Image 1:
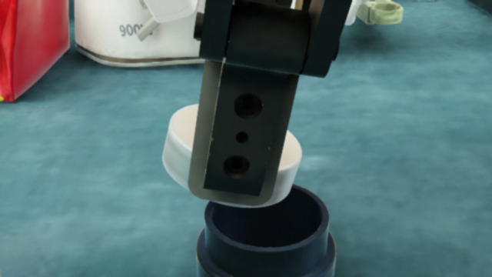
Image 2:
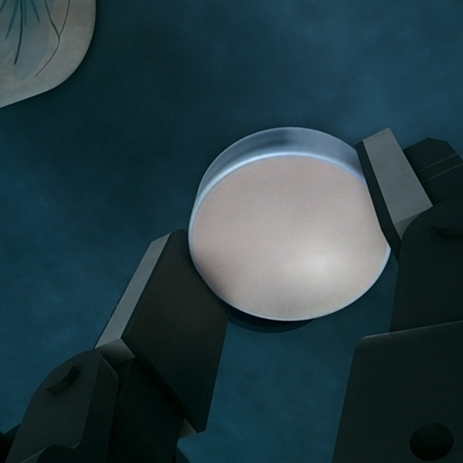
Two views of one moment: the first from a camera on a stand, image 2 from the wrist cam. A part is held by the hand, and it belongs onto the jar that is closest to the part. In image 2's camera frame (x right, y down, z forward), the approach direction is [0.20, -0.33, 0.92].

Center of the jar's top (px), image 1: (266, 212)
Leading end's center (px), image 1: (227, 168)
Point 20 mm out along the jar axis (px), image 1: (268, 151)
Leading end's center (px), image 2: (287, 214)
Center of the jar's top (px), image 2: (264, 268)
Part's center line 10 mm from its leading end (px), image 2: (288, 240)
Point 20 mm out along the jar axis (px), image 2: (250, 307)
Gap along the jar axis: 7.1 mm
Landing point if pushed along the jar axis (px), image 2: (290, 205)
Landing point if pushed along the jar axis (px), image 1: (227, 188)

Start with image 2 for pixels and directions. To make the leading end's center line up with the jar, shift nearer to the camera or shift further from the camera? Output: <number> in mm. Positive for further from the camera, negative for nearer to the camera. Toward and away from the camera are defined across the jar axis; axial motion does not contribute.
17.2

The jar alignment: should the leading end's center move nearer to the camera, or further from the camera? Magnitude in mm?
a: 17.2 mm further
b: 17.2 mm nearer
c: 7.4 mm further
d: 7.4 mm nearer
a

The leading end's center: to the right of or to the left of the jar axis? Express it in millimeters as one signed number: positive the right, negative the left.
1.0

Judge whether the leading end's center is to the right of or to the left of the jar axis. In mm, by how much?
Right, 1.0 mm

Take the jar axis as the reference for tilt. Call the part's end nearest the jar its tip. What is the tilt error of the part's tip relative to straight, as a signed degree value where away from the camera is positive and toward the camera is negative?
-10°

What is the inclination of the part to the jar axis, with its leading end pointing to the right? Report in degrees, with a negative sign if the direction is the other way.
-10

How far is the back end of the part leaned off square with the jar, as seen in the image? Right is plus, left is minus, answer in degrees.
10°
